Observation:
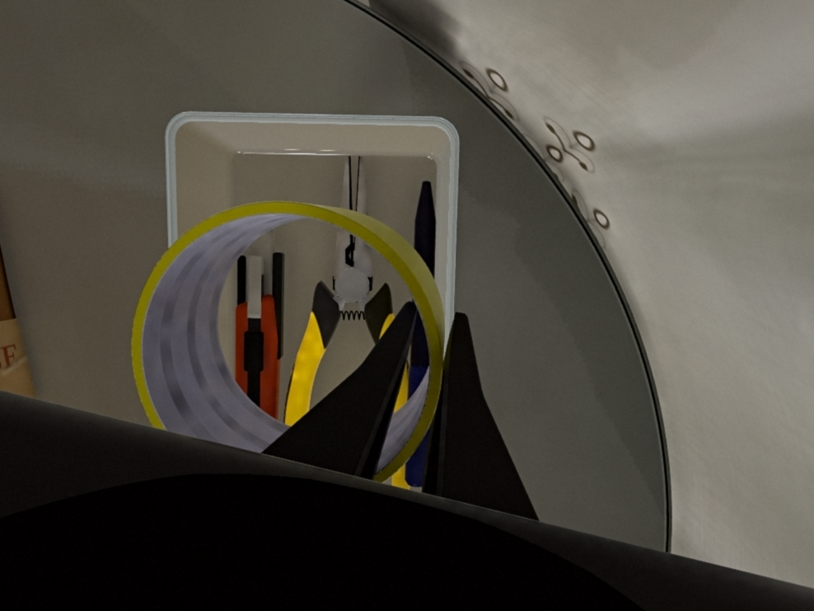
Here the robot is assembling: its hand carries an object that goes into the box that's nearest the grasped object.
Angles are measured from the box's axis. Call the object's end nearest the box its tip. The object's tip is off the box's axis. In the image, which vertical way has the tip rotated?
Up
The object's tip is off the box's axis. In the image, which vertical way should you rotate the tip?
Down
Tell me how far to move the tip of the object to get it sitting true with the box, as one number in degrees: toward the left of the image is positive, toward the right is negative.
4.6°
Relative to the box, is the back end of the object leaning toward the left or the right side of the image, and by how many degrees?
Toward the left side, 4.6 degrees
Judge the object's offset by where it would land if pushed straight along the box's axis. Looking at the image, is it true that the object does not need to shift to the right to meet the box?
Yes
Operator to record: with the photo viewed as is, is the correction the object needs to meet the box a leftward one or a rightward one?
Leftward
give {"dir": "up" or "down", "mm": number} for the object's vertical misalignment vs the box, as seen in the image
{"dir": "up", "mm": 9.8}
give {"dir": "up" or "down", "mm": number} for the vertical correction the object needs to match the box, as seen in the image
{"dir": "down", "mm": 9.8}
